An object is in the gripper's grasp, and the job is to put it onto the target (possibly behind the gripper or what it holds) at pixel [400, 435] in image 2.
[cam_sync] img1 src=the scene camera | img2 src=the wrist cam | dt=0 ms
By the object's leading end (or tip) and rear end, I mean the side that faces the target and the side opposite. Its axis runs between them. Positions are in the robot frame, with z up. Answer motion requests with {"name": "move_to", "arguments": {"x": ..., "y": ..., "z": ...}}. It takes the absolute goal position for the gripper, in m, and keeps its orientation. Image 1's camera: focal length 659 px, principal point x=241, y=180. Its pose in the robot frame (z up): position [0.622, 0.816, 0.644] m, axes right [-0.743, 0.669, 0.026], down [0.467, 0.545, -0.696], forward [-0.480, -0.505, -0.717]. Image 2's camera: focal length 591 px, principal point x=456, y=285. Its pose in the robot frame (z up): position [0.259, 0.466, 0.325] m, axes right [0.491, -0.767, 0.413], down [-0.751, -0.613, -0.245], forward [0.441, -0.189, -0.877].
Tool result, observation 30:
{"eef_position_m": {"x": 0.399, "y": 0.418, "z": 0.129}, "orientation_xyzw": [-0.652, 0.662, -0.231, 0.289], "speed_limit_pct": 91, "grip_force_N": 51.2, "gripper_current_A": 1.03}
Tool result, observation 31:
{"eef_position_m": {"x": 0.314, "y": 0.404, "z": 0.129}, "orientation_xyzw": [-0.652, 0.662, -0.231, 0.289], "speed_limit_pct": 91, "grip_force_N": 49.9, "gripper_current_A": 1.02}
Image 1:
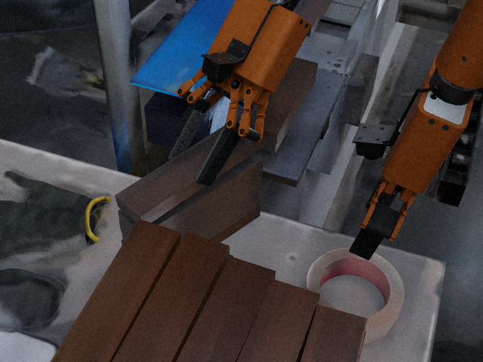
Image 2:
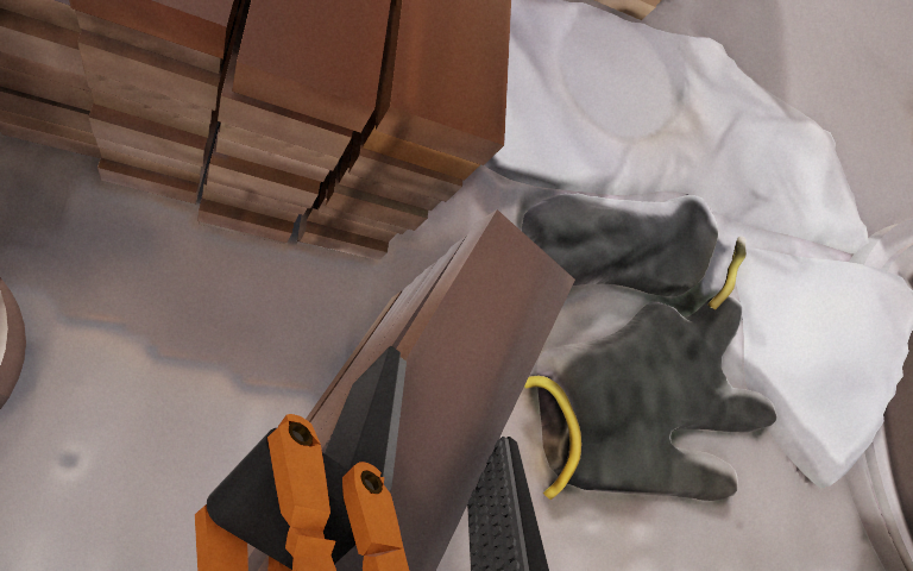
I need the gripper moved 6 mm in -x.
{"name": "move_to", "arguments": {"x": 0.308, "y": 0.404, "z": 0.129}}

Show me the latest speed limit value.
91%

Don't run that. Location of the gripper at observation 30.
{"x": 0.399, "y": 0.418, "z": 0.129}
